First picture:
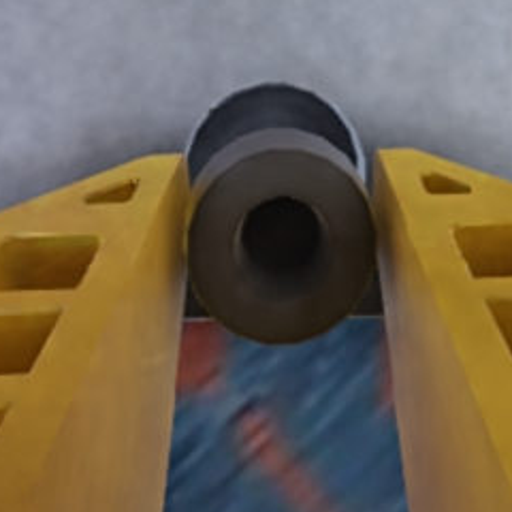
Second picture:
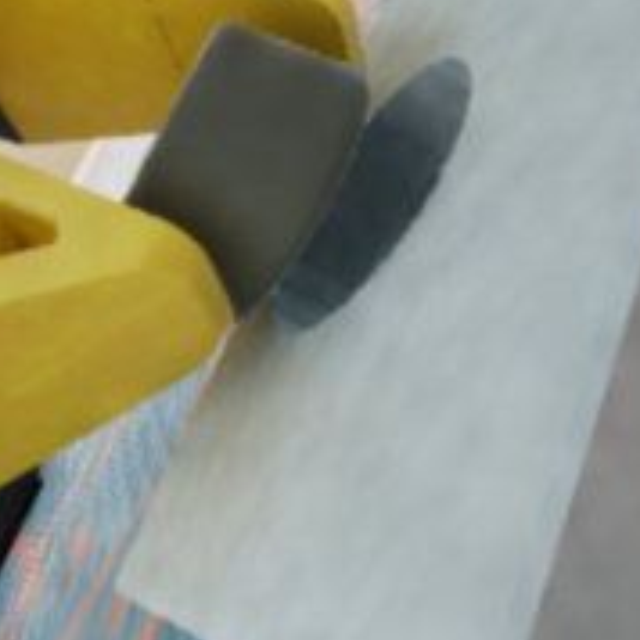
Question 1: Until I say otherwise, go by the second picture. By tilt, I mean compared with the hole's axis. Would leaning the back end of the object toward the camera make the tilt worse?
No
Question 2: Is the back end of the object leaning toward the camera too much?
No
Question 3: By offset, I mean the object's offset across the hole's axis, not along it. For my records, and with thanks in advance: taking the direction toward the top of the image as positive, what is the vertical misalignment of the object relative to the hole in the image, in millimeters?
-3.4 mm
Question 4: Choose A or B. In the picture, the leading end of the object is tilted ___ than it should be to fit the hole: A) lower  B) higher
B
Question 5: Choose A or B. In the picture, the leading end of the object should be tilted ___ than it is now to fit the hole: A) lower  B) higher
A
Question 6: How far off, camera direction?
4.8 mm too far from the camera.
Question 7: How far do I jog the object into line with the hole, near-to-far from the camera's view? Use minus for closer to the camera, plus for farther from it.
-4.8 mm
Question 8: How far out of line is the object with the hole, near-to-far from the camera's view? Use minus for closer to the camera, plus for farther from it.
+4.8 mm
